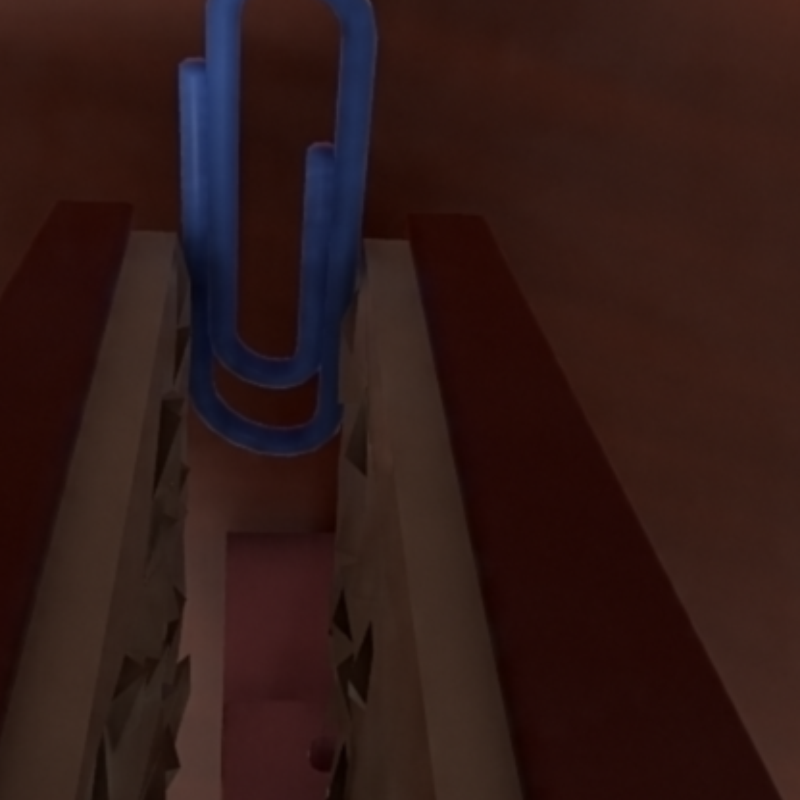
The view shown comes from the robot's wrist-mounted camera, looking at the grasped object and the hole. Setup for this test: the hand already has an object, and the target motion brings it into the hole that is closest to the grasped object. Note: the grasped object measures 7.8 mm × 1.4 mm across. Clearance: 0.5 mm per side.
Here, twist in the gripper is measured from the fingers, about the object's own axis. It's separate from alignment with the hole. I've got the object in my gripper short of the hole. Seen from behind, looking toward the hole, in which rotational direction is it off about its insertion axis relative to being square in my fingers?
Clockwise
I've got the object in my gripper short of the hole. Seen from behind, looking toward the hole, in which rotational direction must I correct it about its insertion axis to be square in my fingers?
Counter-clockwise
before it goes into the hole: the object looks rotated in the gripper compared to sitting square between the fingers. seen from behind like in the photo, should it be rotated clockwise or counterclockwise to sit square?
counterclockwise
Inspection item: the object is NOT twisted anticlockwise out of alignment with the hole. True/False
True
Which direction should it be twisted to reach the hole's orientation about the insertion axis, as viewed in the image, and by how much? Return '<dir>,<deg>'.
counterclockwise,15
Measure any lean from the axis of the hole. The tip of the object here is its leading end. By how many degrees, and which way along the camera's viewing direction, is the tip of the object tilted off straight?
4° toward the camera
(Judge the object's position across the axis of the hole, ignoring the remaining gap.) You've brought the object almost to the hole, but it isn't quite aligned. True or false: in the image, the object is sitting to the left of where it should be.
True
